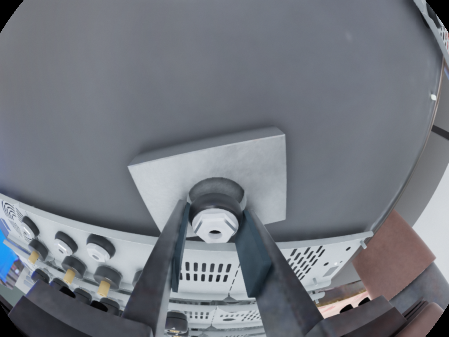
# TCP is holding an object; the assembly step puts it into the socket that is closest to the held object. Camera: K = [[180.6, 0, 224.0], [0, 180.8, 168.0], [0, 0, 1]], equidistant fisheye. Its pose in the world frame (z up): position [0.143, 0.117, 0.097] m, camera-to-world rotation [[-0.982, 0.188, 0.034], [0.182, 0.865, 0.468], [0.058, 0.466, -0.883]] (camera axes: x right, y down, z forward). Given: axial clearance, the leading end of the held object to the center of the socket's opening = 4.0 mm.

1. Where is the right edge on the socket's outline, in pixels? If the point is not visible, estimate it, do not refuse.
(246,201)
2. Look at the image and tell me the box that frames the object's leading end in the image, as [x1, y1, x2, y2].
[188, 192, 242, 231]
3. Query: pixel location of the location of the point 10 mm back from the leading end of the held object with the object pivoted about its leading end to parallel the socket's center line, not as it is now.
(215,227)
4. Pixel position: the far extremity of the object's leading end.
(216,231)
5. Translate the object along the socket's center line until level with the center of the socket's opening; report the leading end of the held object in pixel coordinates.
(215,209)
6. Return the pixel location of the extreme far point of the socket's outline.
(217,224)
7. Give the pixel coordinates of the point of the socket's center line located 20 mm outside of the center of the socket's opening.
(217,229)
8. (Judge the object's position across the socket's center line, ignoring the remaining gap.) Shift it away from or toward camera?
Toward
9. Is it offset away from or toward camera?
Away
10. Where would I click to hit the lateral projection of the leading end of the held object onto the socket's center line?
(217,207)
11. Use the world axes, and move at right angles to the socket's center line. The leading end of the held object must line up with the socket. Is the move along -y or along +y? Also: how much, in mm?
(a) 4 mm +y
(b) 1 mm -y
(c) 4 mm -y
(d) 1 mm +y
c
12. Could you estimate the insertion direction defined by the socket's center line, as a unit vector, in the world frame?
[0.00, 0.00, -1.00]
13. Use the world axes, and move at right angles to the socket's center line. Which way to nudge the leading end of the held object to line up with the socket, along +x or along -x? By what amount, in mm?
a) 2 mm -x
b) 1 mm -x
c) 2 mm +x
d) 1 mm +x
a
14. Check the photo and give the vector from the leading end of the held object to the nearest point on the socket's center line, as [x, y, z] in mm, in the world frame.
[-1.8, -4.5, 0.0]
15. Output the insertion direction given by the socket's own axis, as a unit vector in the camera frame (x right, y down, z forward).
[-0.06, -0.47, 0.88]
